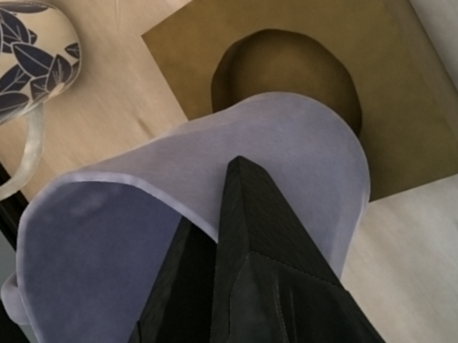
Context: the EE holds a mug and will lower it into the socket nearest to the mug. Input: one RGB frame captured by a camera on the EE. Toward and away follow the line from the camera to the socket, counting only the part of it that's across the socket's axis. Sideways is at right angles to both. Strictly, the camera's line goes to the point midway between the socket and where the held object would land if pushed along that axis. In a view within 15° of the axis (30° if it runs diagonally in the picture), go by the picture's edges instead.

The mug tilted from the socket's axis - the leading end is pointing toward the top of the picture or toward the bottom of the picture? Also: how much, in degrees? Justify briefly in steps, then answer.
Leading end at (291, 168)
50 mm back along its center line: (232, 227)
If it were straight, that would be at (234, 231)
The difference has a component of 3.4 px toward the top of the picture
At about 2.98 px/mm, that's 3.4 / 2.98 = 1.1 mm
Its rear end leans asin(1.1 / 50) = 1° that way, so its leading end points toward the bottom of the picture
Final answer: Down, 1°

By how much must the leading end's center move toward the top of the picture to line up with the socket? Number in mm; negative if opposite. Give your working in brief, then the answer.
Leading end at (291, 168), socket at (281, 110)
Gap along the axis ≈ 12.8 mm
Pushed straight in, it lands at (302, 156)
Its miss has a component of 48.5 px toward the bottom of the picture
Scale that way ≈ 2.26 px/mm
Offset = 48.5 / 2.26 = 21.5 mm
Final answer: 21.5
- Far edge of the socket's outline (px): (234, 156)
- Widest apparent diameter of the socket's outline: 165 px
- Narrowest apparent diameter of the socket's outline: 141 px
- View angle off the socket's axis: 31°
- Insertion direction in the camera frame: [0.41, -0.27, 0.87]
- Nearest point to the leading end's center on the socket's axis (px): (269, 119)
